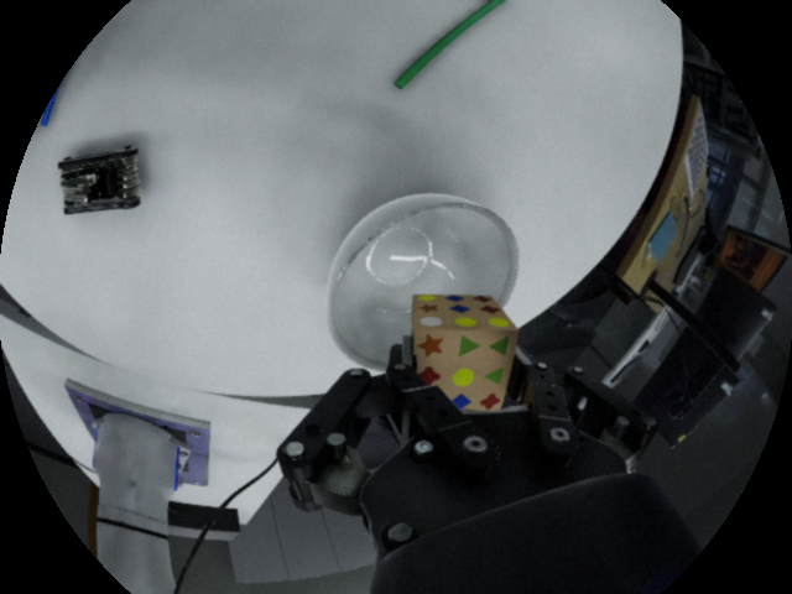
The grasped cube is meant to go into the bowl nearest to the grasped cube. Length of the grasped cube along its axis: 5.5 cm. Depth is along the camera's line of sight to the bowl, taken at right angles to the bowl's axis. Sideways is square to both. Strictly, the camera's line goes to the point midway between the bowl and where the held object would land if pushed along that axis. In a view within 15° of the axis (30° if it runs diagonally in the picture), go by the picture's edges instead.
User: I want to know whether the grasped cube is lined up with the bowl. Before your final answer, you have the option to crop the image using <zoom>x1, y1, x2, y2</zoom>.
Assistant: <zoom>230, 120, 570, 460</zoom>
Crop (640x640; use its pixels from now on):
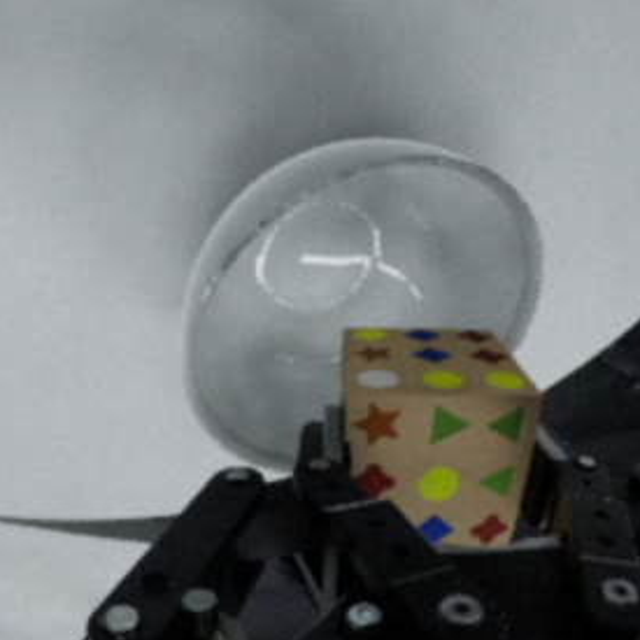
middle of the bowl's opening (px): (384, 347)
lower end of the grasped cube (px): (411, 395)
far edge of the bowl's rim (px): (439, 427)
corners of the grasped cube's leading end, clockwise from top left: (342, 326), (488, 328), (471, 455), (338, 456)
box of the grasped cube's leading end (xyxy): [338, 326, 488, 456]
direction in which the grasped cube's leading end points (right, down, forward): [0.04, -0.32, 0.95]
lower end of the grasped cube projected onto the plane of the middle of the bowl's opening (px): (388, 362)
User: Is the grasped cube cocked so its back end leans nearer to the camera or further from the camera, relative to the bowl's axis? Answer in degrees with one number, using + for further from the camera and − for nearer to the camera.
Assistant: -29
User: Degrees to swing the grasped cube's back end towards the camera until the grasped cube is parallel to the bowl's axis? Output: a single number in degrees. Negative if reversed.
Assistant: -29
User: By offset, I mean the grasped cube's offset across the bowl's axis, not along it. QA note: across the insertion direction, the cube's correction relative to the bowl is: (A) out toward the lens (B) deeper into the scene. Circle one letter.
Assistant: A
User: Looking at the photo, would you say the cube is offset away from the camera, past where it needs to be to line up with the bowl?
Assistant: Yes
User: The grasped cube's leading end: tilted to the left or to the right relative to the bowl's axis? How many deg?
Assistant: 7° right
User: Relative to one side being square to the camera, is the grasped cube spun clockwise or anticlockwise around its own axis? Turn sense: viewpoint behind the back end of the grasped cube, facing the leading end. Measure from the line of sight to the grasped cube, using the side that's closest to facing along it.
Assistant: clockwise
